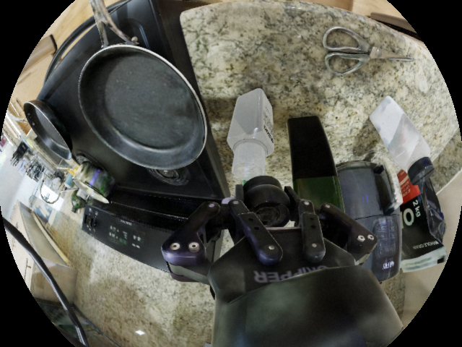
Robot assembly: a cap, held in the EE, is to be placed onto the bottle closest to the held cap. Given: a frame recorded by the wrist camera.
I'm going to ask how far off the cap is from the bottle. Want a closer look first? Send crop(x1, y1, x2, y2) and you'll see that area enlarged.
crop(220, 130, 330, 240)
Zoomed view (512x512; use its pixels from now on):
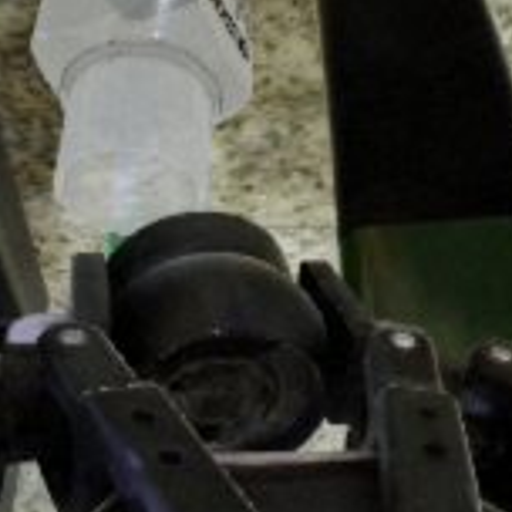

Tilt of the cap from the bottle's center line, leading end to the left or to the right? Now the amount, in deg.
Left, 9°

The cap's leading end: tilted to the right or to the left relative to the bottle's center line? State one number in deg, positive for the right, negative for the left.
-9

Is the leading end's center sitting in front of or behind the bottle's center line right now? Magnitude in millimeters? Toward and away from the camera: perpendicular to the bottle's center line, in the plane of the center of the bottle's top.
In front, 4 mm

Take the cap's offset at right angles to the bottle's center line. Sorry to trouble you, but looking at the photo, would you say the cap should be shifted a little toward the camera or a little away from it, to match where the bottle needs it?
away

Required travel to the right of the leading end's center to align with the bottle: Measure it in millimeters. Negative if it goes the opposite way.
-18

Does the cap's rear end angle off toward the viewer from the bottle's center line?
Yes
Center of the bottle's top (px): (129, 195)
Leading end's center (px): (193, 292)
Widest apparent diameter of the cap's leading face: 195 px
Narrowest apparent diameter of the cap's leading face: 148 px
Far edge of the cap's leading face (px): (189, 361)
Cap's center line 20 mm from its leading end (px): (205, 350)
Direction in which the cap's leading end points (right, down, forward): [0.01, -0.54, 0.84]
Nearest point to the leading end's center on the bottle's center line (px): (117, 292)
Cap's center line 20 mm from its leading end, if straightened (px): (187, 369)
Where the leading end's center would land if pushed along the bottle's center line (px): (199, 193)
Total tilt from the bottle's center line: 25°
